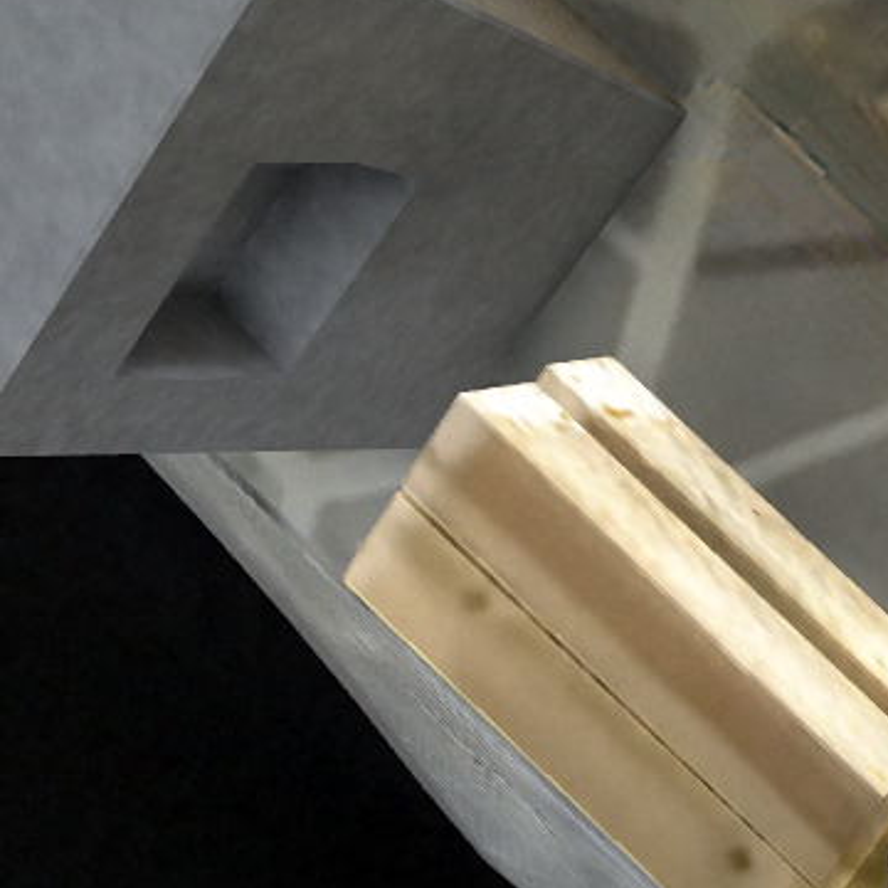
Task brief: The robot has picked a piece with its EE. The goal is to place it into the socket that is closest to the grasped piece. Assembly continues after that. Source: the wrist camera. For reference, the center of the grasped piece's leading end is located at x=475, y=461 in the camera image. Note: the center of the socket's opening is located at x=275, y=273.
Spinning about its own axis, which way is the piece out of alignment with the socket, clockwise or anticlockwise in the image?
It's out anticlockwise.
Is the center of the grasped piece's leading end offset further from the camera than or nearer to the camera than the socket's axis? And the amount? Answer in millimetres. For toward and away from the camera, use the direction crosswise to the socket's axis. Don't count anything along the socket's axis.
Nearer, 7 mm
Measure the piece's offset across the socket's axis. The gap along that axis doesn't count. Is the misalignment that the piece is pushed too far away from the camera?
No
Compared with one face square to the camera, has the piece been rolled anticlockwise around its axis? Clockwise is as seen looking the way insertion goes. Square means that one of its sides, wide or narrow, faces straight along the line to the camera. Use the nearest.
Yes
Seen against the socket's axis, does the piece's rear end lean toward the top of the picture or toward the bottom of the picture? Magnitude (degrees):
0 deg
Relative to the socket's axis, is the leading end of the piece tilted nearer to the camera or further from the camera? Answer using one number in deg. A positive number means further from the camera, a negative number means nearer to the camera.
0
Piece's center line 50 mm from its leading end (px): x=843, y=808
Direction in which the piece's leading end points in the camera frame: [-0.72, -0.68, 0.12]
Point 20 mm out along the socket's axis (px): x=407, y=400
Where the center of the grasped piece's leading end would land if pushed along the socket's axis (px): x=251, y=245
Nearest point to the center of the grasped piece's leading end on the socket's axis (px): x=491, y=480
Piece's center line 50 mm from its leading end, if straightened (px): x=840, y=811
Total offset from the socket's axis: 7 mm
